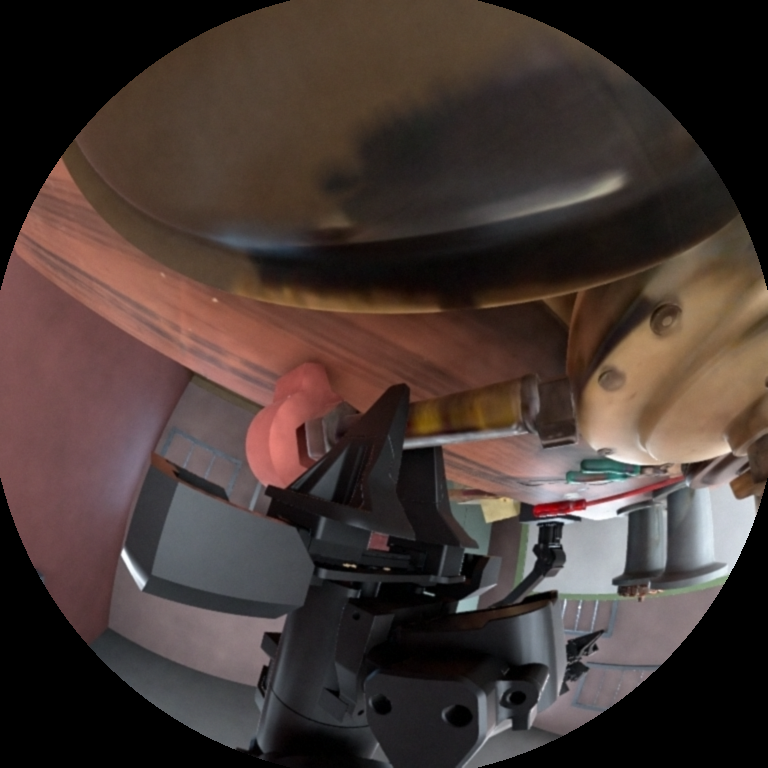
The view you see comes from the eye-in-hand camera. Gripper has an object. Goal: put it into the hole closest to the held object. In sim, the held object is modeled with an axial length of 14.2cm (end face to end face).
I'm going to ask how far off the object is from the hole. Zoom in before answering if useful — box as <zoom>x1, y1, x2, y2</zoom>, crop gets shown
<zoom>270, 220, 670, 620</zoom>
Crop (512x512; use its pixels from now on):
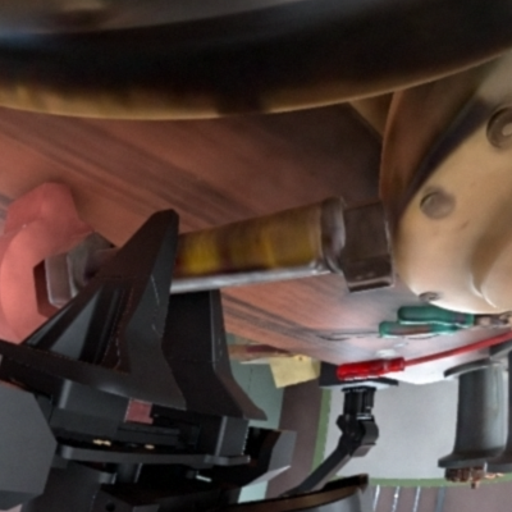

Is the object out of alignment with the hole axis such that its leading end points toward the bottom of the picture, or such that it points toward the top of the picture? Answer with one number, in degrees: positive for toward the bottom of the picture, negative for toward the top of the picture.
-1

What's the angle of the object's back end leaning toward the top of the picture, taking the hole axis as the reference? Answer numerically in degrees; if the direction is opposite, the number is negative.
-1

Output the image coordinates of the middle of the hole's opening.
(68, 287)

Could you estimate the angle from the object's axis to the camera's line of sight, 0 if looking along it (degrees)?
39°

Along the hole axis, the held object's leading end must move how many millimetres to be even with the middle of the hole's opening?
4.0 mm

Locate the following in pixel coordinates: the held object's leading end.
(75, 278)

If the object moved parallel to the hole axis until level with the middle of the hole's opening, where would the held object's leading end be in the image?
(71, 278)

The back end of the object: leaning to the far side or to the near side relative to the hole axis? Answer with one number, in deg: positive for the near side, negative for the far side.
-4

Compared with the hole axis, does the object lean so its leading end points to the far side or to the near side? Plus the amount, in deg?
near side, 4°

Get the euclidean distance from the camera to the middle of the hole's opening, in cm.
18.2 cm

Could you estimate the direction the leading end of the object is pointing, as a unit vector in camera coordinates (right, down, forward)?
[-0.76, 0.22, 0.61]

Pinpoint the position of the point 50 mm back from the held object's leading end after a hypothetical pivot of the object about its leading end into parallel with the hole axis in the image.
(145, 267)
